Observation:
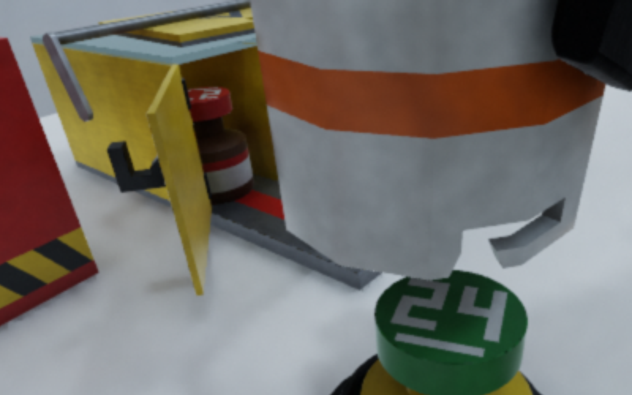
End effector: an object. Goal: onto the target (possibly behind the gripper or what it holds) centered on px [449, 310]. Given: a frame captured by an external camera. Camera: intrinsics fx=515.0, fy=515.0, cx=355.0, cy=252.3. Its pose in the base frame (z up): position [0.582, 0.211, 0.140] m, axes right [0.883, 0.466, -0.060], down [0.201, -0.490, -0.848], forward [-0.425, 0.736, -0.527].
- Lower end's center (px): (423, 190)
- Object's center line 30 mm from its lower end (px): (427, 49)
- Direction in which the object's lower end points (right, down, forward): [0.06, 0.81, 0.58]
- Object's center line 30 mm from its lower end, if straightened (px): (425, 46)
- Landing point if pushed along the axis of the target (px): (422, 274)
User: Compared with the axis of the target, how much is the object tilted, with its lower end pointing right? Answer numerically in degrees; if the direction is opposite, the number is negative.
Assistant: -1
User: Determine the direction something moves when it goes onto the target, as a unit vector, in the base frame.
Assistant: [0.00, 0.00, -1.00]
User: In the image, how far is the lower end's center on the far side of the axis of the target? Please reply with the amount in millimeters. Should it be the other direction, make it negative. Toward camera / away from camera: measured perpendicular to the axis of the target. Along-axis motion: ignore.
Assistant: 13.5
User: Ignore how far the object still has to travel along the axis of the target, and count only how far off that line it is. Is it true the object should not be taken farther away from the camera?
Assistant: Yes
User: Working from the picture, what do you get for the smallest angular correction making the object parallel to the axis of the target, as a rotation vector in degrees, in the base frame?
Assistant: [-3, -2, 0]
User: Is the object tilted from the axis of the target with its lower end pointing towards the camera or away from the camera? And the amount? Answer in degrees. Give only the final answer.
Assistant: Away, 3 degrees
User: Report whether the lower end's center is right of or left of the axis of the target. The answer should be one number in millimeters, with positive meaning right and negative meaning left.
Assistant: -6.3
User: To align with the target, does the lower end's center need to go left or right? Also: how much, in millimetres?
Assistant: Right, 6.3 mm
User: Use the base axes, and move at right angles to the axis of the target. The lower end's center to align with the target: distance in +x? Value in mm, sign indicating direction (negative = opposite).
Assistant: 10.4
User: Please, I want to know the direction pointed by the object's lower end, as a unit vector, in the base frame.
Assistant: [-0.03, 0.05, -1.00]
